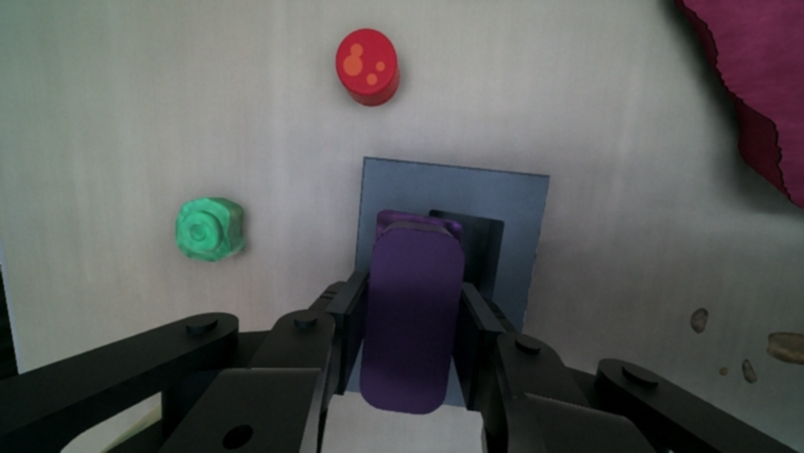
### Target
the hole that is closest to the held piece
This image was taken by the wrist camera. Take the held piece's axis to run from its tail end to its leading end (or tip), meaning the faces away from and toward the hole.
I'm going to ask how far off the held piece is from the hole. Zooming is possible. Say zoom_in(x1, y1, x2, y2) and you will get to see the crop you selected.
zoom_in(270, 130, 530, 390)
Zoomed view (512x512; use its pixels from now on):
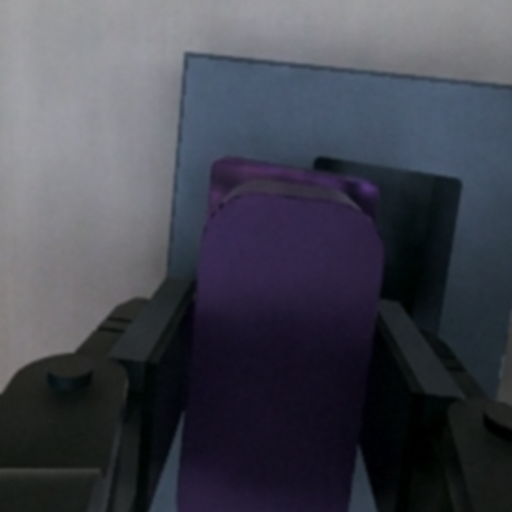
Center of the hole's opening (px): (368, 309)
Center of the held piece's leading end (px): (277, 307)
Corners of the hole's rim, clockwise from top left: (314, 156), (464, 172), (419, 452), (280, 434)
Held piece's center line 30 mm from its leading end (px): (276, 371)
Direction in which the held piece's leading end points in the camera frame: [0.04, -0.12, 0.99]
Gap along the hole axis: 0.1 cm
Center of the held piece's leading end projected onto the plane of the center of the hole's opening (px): (277, 305)
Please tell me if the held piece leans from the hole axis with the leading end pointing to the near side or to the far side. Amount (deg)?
Far side, 0.3 deg
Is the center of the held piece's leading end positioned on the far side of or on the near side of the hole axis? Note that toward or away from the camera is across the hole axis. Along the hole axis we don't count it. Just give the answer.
Near side
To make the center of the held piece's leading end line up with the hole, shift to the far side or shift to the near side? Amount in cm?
Far side, 0.5 cm
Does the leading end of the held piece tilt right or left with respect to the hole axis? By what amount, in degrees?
Left, 0.9 deg
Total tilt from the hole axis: 0.9 deg
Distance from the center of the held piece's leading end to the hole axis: 2.1 cm
